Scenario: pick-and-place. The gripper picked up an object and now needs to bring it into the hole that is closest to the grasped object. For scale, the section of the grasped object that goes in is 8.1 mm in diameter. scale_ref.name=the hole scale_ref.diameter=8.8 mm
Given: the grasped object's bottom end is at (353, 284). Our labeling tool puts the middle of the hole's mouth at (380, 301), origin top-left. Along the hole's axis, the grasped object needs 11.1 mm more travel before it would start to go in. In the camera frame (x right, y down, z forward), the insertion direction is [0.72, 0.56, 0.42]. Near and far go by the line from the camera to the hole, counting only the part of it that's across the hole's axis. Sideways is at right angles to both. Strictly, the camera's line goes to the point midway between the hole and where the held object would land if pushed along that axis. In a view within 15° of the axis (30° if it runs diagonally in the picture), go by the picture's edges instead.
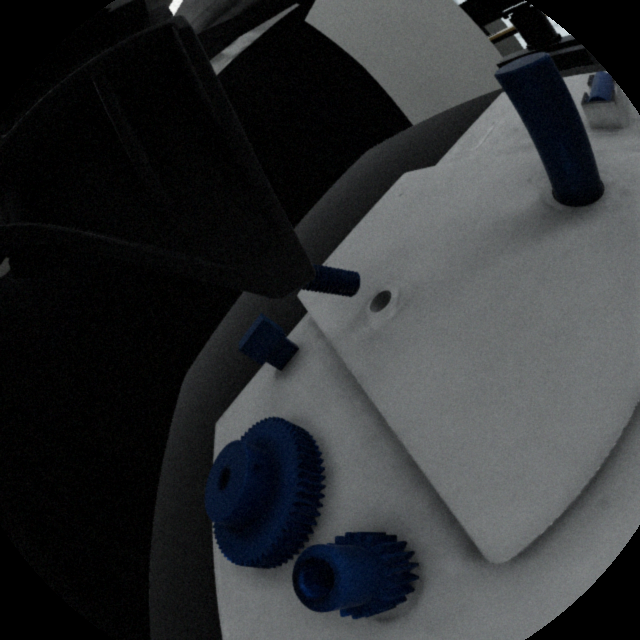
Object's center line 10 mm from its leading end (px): (324, 279)
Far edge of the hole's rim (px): (375, 296)
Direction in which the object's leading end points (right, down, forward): [0.92, 0.09, 0.39]
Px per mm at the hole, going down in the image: 3.0
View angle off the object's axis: 61°
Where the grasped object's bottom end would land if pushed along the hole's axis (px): (375, 305)
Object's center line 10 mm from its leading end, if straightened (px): (331, 264)
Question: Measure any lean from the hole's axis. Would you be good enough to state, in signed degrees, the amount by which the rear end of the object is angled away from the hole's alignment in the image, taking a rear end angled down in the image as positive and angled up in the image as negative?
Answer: +28°
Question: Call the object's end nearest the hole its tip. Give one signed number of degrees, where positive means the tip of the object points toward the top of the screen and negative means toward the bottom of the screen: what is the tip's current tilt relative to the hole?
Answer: 28
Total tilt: 30°
